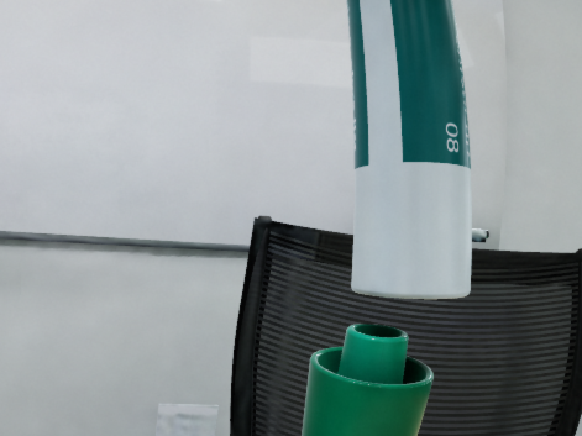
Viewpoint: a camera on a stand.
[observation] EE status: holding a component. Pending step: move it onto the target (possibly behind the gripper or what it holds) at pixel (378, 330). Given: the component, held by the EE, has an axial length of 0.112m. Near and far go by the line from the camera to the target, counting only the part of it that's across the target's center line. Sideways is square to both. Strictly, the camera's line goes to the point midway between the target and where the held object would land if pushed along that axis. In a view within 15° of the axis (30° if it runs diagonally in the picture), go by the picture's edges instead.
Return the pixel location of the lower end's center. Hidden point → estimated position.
(410, 293)
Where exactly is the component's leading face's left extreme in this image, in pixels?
(351, 291)
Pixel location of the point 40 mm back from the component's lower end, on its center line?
(403, 29)
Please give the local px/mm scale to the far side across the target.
1.6
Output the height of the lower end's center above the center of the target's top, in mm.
5.3 mm
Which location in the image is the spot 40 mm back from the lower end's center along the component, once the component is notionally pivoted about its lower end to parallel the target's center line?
(423, 22)
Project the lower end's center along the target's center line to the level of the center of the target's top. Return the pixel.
(405, 328)
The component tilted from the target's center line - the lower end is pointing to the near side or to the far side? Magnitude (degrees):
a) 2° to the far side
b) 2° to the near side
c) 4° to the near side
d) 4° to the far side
c
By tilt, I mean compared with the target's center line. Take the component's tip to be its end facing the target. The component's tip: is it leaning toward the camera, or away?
toward
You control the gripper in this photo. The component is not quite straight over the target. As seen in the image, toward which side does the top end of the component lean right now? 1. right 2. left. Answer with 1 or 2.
2
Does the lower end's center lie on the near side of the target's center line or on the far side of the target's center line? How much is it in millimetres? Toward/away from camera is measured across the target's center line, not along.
far side, 3.5 mm
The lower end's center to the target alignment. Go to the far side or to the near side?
near side
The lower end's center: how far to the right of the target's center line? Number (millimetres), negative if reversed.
+4.0
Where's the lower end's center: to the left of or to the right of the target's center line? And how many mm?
right, 4.0 mm
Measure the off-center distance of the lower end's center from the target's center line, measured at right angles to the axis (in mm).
5.3 mm
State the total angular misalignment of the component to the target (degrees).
6°
